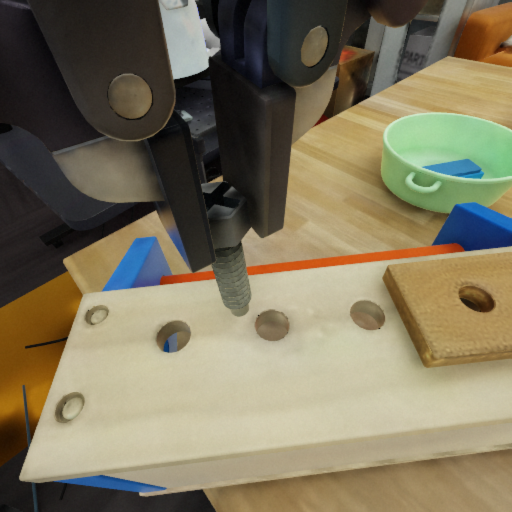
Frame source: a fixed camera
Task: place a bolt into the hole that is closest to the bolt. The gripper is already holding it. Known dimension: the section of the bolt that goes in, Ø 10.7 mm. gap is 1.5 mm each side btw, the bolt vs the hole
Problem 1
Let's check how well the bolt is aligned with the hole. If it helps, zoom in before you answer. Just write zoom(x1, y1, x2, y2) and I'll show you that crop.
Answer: zoom(170, 230, 330, 390)
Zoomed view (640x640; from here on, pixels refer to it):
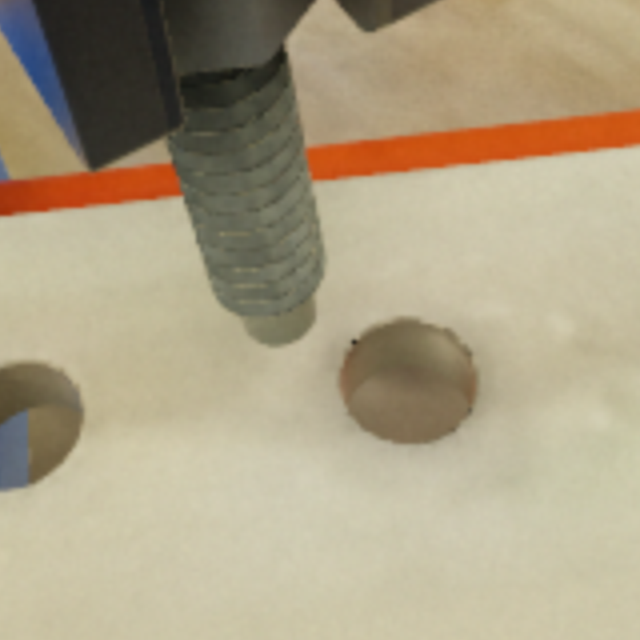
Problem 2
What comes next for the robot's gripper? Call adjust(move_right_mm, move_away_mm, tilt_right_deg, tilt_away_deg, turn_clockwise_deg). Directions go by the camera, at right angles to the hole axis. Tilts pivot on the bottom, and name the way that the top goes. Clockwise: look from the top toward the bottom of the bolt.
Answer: adjust(12.1, -2.3, 3, -4, 0)
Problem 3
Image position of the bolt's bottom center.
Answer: [280, 317]
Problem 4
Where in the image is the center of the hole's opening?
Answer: [407, 378]
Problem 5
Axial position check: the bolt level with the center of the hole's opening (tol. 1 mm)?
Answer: no
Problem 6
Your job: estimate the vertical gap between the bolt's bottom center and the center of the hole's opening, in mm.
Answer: 10.8 mm
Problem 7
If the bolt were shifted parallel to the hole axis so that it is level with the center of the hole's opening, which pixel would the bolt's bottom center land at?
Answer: [289, 370]
